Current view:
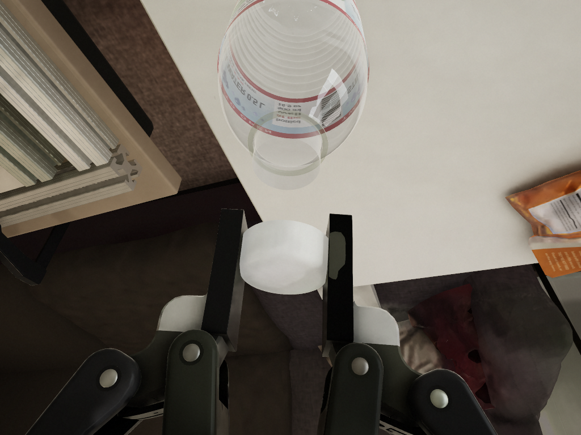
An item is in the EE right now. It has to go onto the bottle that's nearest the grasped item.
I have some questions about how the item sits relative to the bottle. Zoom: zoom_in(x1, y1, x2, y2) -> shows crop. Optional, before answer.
zoom_in(200, 70, 410, 280)
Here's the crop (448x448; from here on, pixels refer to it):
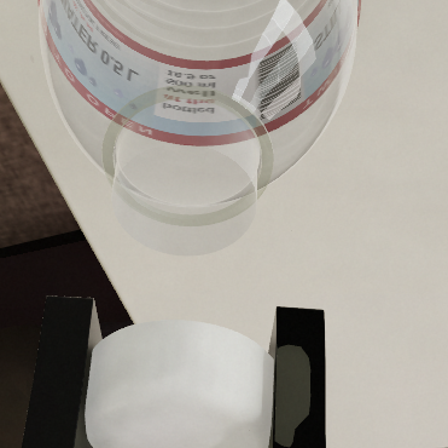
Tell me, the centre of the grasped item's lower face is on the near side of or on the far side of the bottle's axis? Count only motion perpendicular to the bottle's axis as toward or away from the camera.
far side
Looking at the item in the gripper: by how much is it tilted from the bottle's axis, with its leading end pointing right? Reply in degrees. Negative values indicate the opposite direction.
0.8
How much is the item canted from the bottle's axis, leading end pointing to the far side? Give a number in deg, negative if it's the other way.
-7.3
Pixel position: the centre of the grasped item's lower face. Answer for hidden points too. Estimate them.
[183, 372]
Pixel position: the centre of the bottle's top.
[184, 203]
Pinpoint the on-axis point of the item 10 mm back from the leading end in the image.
[178, 432]
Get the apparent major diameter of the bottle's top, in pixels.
146
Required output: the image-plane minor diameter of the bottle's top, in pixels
112
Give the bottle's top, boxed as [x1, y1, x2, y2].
[110, 143, 256, 256]
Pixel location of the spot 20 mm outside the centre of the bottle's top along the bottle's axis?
[176, 299]
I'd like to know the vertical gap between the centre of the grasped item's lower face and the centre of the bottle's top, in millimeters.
21.6
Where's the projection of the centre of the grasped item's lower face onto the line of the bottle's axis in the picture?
[175, 307]
